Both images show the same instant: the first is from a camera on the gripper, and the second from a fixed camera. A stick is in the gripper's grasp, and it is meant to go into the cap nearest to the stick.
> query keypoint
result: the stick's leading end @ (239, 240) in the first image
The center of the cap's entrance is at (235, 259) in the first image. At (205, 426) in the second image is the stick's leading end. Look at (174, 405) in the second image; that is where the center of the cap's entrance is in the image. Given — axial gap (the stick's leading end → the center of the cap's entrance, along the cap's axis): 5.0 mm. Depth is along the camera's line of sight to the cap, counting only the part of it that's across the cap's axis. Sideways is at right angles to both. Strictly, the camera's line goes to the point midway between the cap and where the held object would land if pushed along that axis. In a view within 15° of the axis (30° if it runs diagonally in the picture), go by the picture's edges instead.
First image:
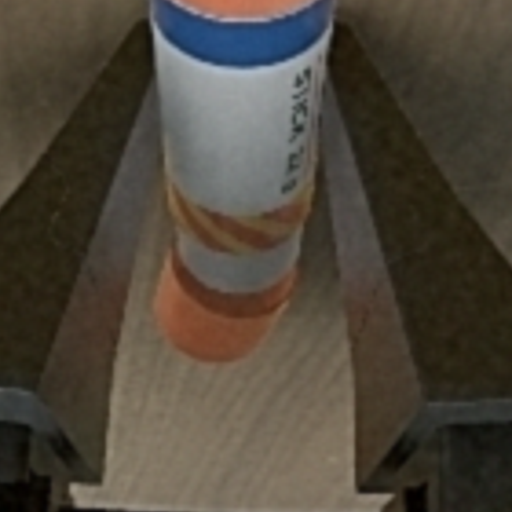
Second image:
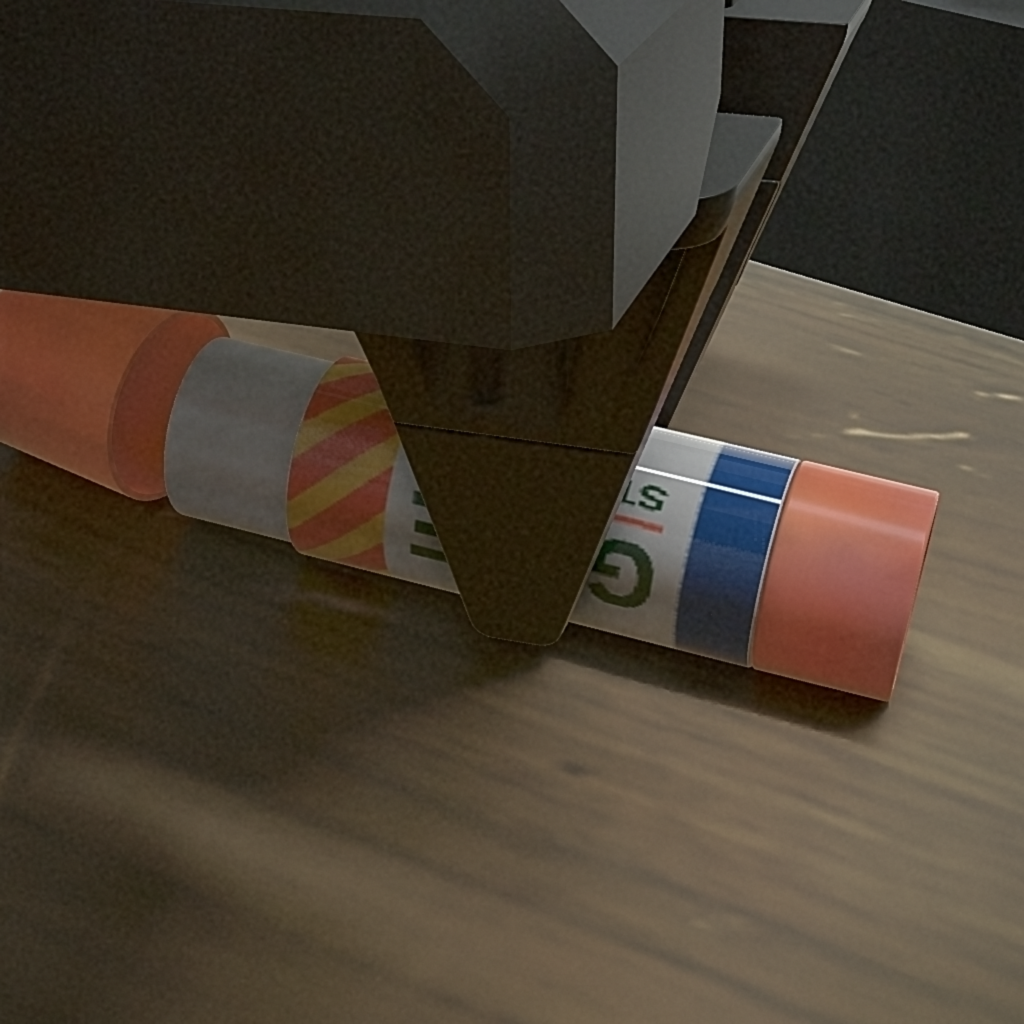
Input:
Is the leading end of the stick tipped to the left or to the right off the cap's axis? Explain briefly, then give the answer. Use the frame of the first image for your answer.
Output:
Leading end at (239, 240)
50 mm back along its center line: (241, 82)
If it were straight, that would be at (305, 84)
The difference has a component of 59.0 px to the left
At about 6.21 px/mm, that's 59.0 / 6.21 = 9.5 mm
Its rear end leans asin(9.5 / 50) = 11° that way, so its leading end points to the right
So: Right
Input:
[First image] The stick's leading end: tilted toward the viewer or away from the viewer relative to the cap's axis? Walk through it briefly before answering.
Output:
Leading end at (239, 240)
50 mm back along its center line: (241, 82)
If it were straight, that would be at (305, 84)
The difference has a component of 18.2 px toward the viewer
At about 4.59 px/mm, that's 18.2 / 4.59 = 4.0 mm
Its rear end leans asin(4.0 / 50) = 5° that way, so its leading end points away from the viewer
So: Away
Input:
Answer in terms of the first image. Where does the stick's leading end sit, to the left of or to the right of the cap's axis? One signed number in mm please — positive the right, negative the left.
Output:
-0.9
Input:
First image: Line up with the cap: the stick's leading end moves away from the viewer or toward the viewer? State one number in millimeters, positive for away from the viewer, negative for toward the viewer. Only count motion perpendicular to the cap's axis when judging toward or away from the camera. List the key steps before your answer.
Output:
The first image: leading end at (239, 240), cap at (235, 259)
The second image: leading end at (205, 426), cap at (174, 405)
Let g be the gap along the axis, d the offset away from the first image's camera, and s the offset to the right in the first image
s ≈ -0.9 mm
In the first image it looks 3.8 mm out along the axis: 0.53 g + 0.85 d = 3.8
In the second image it looks 4.8 mm out along the axis: 0.84 g + 0.14 d - 0.53 s = 4.8
Solving: g = 4.9 mm, d = 1.4 mm
So: -1.4
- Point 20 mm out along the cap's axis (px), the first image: (258, 208)
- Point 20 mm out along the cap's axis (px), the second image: (295, 452)
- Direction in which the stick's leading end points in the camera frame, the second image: [-0.95, -0.23, 0.22]
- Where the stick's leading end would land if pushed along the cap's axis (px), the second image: (175, 414)
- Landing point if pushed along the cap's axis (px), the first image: (234, 252)
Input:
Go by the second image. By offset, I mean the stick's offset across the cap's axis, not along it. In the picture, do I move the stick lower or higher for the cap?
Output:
Move it higher in the picture.
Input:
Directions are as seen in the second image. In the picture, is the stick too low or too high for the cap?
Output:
It's too low in the picture.
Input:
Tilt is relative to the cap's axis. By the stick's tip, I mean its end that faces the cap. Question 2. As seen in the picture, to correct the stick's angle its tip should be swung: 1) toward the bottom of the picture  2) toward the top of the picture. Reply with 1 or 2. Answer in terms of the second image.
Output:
2
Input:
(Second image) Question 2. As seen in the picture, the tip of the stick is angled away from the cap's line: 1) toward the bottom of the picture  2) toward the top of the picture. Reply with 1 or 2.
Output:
1
